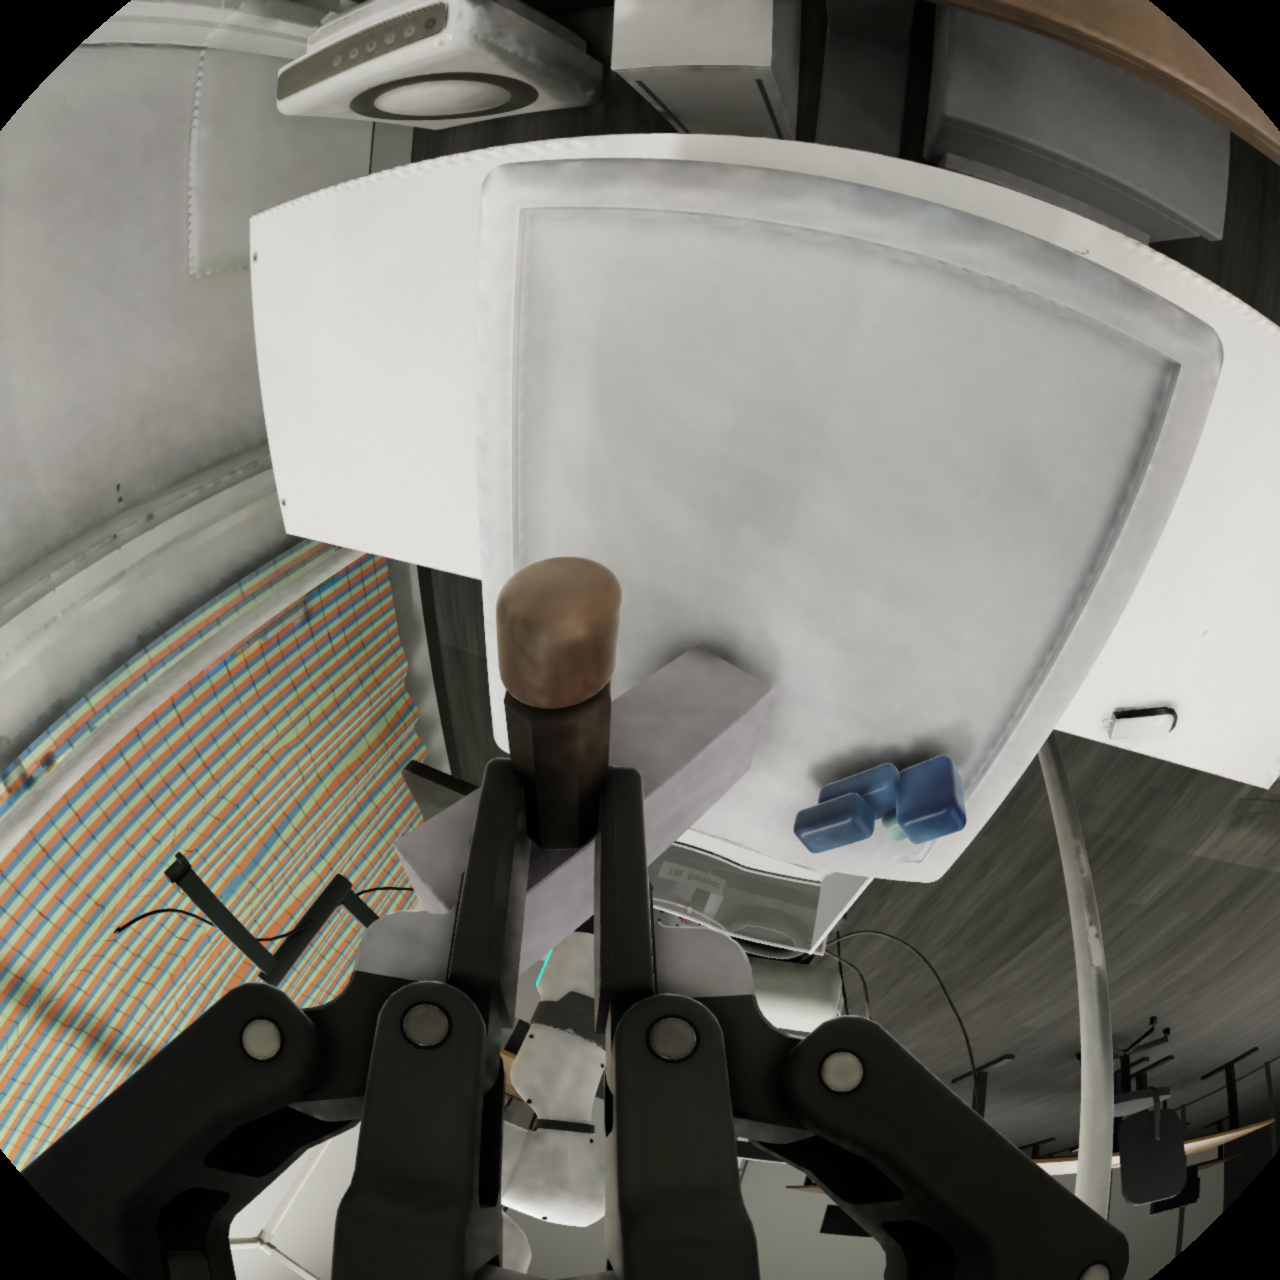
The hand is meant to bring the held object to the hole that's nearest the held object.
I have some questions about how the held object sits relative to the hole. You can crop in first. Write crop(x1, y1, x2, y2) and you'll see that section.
crop(300, 610, 780, 1090)
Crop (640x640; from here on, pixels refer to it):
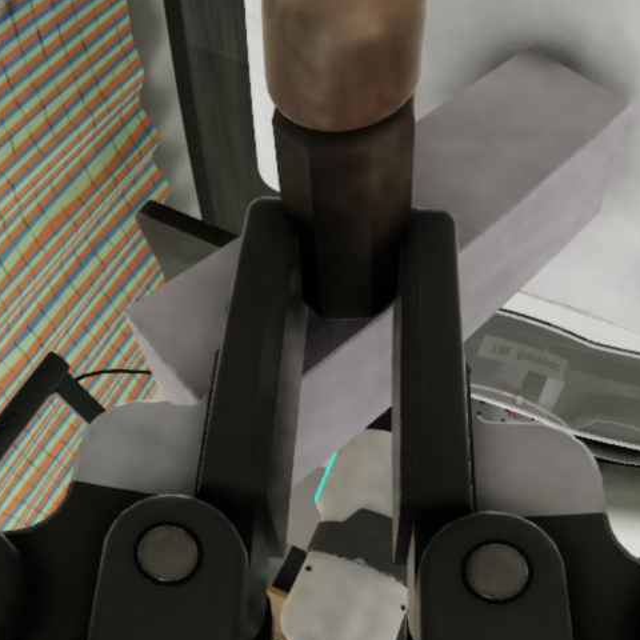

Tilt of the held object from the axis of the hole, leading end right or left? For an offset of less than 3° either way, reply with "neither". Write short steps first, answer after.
Leading end at x=351, y=281
30 mm back along its center line: x=341, y=106
If it were straight, that would be at x=346, y=106
The difference has a component of 5.1 px left
At about 9.8 px/mm, that's 5.1 / 9.8 = 0.5 mm
Its back end leans asin(0.5 / 30) = 1° that way, so its leading end points right
=> neither

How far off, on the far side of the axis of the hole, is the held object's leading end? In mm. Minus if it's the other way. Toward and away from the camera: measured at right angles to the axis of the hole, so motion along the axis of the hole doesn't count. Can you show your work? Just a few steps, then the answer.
Leading end at x=351, y=281, hole at x=279, y=299
Gap along the axis ≈ 10.4 mm
Pushed straight in, it lands at x=353, y=323
Its miss has a component of 30.9 px closer to the camera
Scale that way ≈ 5.79 px/mm
Offset = 30.9 / 5.79 = 5.3 mm
=> -5.3

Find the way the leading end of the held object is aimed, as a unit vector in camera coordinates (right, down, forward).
[-0.06, 0.81, 0.58]

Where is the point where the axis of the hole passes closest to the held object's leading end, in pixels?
x=272, y=255

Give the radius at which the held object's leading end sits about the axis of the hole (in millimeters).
11.4
